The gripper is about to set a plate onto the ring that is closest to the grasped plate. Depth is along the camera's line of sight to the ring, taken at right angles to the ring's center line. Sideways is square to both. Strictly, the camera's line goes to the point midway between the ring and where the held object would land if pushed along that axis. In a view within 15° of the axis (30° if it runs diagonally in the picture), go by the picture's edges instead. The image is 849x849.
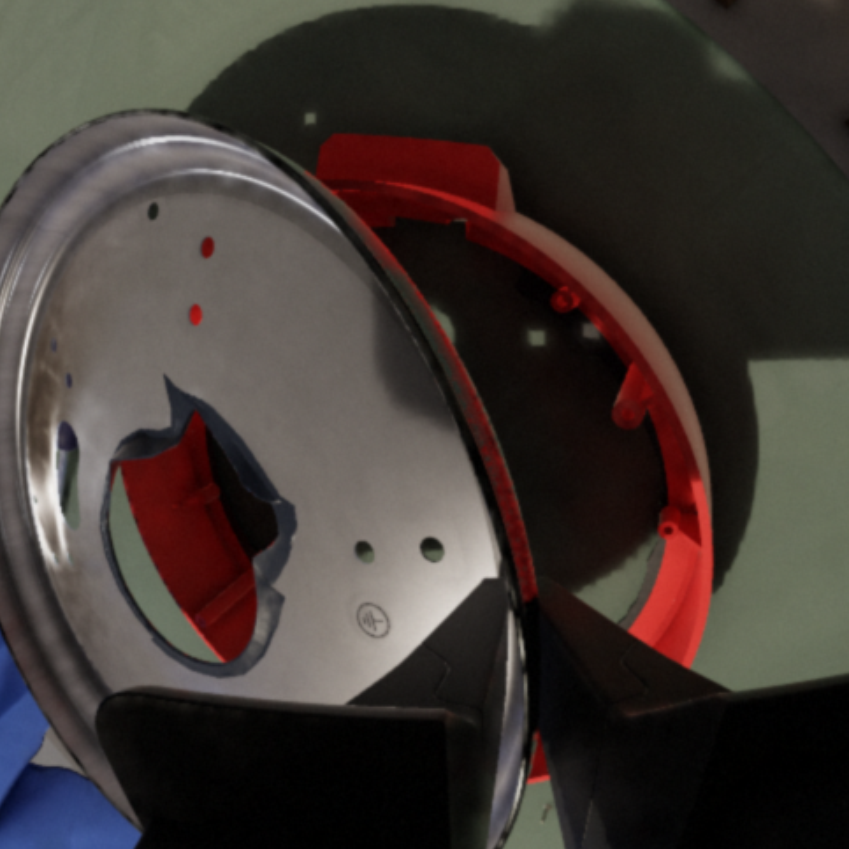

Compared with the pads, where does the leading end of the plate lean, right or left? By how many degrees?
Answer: 22 degrees right
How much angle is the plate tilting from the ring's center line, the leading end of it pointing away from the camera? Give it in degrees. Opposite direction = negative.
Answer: 6
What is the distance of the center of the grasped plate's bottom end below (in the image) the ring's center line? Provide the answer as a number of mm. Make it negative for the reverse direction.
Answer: -24.8
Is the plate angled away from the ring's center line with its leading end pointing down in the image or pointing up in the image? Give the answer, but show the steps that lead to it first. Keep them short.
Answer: Leading end at (210, 574)
30 mm back along its center line: (130, 613)
If it were straight, that would be at (138, 632)
The difference has a component of 18.3 px up in the image
At about 3.83 px/mm, that's 18.3 / 3.83 = 4.8 mm
Its rear end leans asin(4.8 / 30) = 9° that way, so its leading end points down in the image
Answer: down
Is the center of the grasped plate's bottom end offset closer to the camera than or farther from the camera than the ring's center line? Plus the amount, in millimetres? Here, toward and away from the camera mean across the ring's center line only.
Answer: 5.3 mm farther
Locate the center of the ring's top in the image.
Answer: (335, 572)
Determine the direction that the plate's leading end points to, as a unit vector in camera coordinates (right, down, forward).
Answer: [0.41, -0.22, 0.89]
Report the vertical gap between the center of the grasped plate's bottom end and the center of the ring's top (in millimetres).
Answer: 33.3
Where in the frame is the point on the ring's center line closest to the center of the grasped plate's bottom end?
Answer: (274, 633)
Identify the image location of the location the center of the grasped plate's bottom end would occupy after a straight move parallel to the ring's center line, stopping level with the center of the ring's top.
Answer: (278, 521)
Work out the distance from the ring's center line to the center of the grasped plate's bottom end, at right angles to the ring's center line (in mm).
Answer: 25.4
